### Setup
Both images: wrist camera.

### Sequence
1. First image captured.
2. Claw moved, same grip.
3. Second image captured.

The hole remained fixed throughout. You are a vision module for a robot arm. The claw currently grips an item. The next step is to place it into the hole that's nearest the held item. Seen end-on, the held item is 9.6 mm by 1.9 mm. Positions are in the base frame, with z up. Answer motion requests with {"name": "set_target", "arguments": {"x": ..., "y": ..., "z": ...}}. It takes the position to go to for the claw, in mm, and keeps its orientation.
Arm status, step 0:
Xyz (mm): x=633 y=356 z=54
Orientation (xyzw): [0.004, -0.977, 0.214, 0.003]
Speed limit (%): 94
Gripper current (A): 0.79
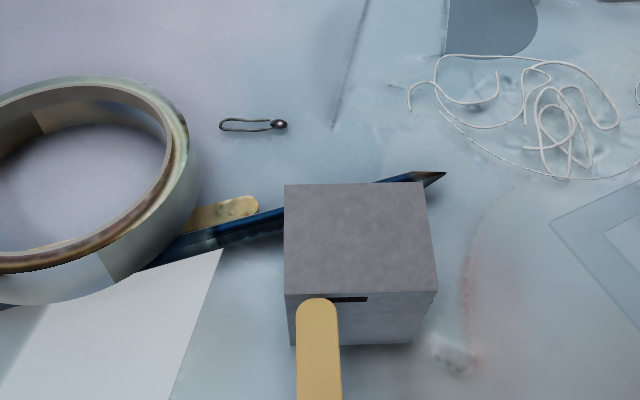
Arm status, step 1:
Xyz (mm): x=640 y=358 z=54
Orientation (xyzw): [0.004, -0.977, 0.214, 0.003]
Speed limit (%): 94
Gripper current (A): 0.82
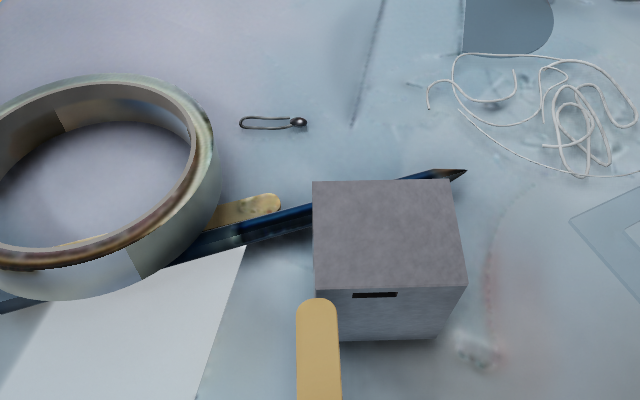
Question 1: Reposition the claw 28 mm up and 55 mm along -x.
{"name": "set_target", "arguments": {"x": 585, "y": 358, "z": 82}}
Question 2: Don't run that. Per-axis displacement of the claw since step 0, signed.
x=7 y=2 z=0
